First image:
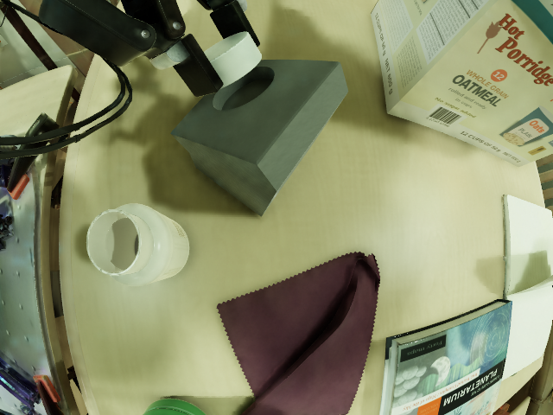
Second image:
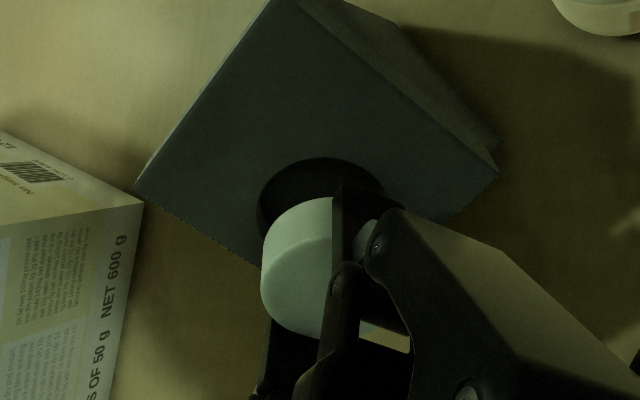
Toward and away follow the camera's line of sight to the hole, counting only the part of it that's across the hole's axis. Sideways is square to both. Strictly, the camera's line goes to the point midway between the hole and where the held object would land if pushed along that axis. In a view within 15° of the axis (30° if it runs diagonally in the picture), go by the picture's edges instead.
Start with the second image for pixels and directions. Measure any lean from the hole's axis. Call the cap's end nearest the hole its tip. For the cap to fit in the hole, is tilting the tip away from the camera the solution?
Yes
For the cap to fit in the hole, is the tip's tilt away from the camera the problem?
No
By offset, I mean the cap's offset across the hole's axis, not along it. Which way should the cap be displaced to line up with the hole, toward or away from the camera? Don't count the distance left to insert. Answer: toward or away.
toward
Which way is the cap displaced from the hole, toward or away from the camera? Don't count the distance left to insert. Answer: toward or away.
away
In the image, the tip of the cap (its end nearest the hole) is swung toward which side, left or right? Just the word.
left
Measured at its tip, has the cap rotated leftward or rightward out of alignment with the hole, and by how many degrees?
Leftward, 2°
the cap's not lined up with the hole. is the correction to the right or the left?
to the left
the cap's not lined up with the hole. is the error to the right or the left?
to the right
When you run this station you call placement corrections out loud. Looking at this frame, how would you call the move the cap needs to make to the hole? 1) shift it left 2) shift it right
1
